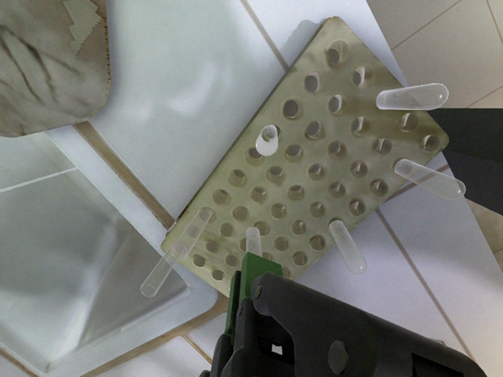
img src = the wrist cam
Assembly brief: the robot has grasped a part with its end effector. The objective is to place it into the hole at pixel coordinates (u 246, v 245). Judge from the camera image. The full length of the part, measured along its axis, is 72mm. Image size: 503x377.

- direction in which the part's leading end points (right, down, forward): [-0.03, -0.35, 0.94]
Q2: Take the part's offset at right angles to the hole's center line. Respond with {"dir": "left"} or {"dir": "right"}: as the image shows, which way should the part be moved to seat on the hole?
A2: {"dir": "left"}
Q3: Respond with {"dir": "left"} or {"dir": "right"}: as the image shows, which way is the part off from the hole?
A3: {"dir": "right"}
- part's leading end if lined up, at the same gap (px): [246, 246]
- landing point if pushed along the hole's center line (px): [252, 231]
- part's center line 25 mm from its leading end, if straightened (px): [249, 250]
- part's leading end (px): [252, 232]
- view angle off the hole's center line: 35°
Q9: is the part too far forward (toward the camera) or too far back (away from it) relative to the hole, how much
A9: too far forward, 14.7 mm
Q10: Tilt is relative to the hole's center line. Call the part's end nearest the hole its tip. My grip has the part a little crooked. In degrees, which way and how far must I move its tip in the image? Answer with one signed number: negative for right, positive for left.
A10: -7°
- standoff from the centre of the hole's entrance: 1.3 mm
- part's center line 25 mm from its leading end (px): [253, 250]
